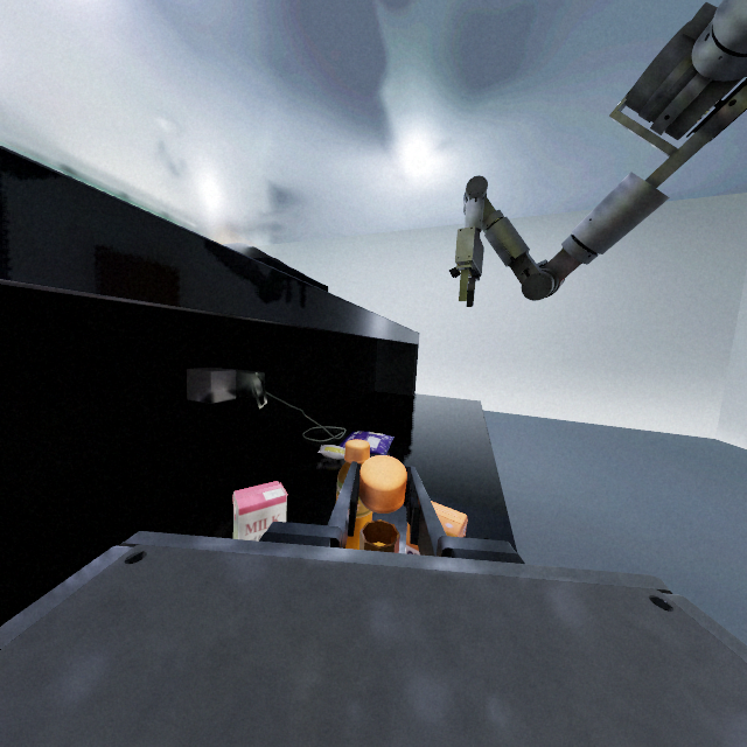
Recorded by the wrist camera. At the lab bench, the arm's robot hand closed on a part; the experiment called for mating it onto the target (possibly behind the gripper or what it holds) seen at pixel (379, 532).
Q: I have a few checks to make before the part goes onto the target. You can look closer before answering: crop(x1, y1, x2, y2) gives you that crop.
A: crop(320, 420, 470, 570)
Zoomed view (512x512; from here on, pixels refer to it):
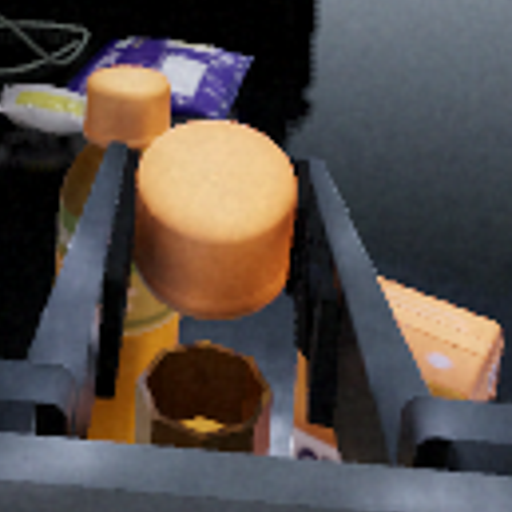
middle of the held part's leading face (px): (211, 248)
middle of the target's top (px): (204, 384)
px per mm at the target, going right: 5.3
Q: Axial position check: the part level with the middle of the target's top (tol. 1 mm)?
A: no
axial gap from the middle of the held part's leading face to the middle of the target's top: 23 mm
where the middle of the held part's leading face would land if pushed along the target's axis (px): (204, 360)
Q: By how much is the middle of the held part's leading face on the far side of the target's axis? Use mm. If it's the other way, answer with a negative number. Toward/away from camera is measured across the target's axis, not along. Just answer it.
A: 7
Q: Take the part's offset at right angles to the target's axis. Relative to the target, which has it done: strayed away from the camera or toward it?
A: away
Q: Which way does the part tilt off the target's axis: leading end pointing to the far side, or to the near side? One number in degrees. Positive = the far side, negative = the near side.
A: 19
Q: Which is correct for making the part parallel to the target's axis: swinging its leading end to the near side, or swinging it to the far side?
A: near side
